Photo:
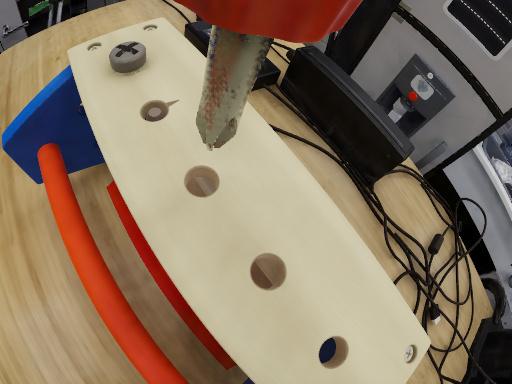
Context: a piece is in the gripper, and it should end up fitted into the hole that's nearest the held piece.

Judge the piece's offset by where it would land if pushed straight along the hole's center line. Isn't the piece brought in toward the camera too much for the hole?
No
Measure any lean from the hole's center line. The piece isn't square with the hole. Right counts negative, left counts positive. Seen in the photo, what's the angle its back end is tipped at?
-2°
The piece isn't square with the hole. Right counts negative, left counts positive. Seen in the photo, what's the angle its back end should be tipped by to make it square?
2°
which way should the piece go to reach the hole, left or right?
left
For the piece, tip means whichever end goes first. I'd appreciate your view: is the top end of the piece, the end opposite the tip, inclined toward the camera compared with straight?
Yes
